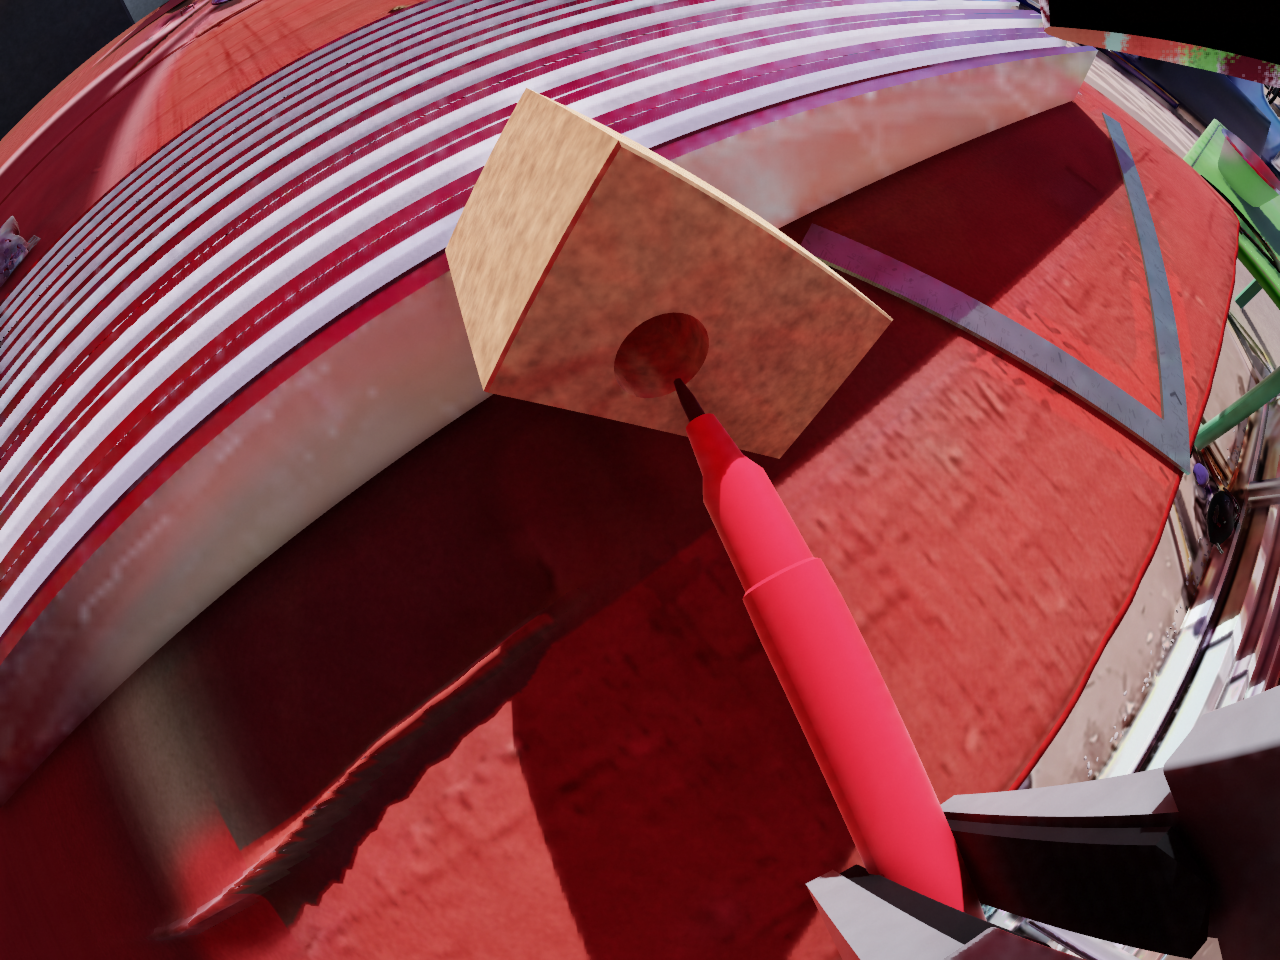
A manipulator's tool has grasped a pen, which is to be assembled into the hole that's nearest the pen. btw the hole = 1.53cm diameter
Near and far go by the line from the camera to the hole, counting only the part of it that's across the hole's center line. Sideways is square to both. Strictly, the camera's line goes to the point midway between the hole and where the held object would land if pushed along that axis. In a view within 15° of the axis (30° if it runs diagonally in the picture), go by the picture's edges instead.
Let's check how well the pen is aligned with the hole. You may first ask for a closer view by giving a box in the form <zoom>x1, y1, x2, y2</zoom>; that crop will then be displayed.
<zoom>500, 220, 900, 620</zoom>
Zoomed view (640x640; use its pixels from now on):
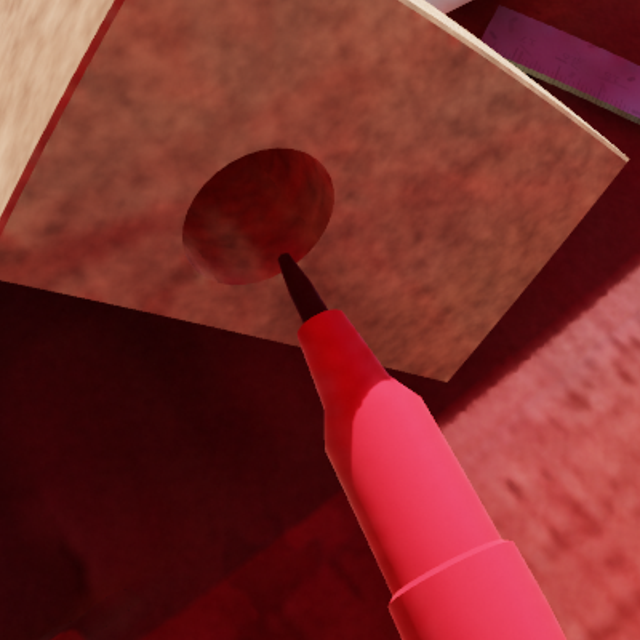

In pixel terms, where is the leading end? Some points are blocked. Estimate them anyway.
[281, 253]

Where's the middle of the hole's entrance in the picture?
[260, 219]

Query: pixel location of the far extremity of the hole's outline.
[293, 265]

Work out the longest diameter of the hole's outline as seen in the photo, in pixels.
165

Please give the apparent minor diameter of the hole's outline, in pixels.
120

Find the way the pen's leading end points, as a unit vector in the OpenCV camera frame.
[-0.39, -0.84, 0.38]

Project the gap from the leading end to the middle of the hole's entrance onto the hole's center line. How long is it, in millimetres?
5.1 mm

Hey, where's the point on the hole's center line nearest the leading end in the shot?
[283, 251]

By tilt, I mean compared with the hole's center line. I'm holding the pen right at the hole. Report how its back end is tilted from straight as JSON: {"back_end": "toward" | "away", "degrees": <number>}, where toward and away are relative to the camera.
{"back_end": "away", "degrees": 13.5}

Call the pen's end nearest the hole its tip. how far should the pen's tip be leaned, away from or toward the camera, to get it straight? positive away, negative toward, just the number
+13.5°
